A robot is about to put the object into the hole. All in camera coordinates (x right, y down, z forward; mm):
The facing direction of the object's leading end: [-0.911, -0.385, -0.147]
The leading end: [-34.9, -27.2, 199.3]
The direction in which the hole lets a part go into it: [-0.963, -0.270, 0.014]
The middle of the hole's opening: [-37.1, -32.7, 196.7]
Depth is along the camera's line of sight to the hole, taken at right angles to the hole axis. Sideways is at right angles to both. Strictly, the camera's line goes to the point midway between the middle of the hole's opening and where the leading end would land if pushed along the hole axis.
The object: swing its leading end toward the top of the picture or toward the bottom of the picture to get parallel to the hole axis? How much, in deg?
8 degrees down

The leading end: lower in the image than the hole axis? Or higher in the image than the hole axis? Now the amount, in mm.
4.9 mm lower

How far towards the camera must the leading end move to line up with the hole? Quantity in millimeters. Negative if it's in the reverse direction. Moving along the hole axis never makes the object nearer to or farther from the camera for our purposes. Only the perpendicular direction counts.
2.2

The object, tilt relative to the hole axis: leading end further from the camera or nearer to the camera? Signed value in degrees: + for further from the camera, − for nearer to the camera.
-9
